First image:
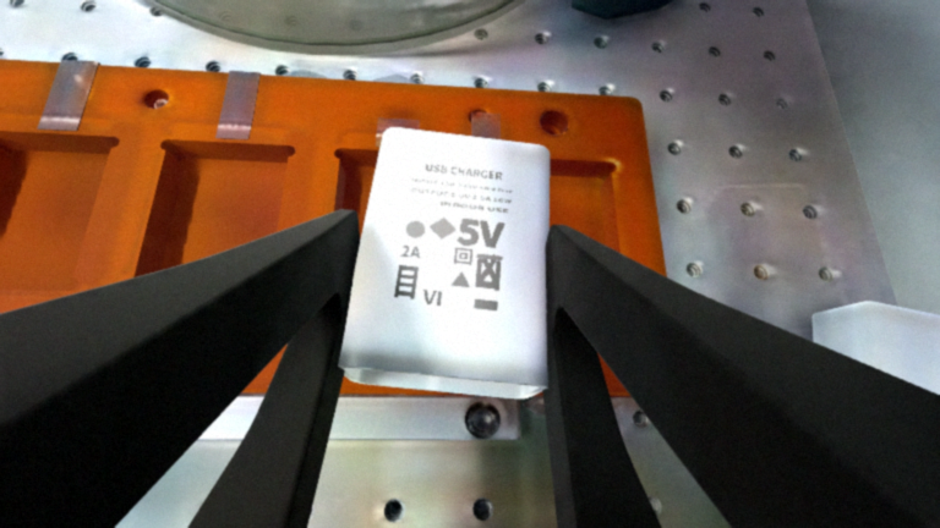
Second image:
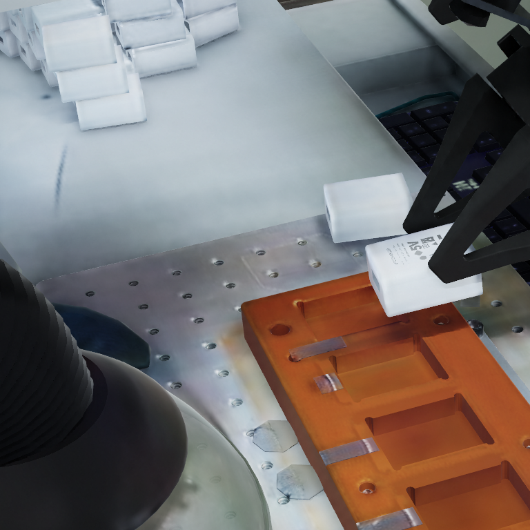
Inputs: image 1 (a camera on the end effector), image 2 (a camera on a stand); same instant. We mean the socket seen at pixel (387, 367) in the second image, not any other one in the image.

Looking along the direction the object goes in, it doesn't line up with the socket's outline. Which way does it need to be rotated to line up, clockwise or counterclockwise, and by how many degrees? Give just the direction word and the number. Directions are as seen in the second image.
counterclockwise 5

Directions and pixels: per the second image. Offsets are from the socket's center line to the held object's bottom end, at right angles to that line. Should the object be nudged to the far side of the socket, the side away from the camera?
No

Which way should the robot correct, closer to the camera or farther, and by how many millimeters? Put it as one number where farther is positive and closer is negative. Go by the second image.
-24.0 mm

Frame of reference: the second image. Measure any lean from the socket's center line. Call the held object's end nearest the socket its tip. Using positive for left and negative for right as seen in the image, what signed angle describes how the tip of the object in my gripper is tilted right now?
-3°

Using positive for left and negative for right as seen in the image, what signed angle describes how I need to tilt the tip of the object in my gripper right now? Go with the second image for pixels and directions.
3°

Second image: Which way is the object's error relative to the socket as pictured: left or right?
Right

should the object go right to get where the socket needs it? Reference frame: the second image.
no

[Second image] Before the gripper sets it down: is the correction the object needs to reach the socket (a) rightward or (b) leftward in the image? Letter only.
b

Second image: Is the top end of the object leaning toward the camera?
Yes

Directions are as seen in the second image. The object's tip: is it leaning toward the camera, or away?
away

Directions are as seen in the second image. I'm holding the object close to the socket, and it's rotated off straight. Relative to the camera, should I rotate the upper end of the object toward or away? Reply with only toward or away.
away

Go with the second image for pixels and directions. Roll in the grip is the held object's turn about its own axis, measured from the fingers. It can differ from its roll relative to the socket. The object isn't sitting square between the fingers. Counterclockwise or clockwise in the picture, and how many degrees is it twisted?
Clockwise, 2°
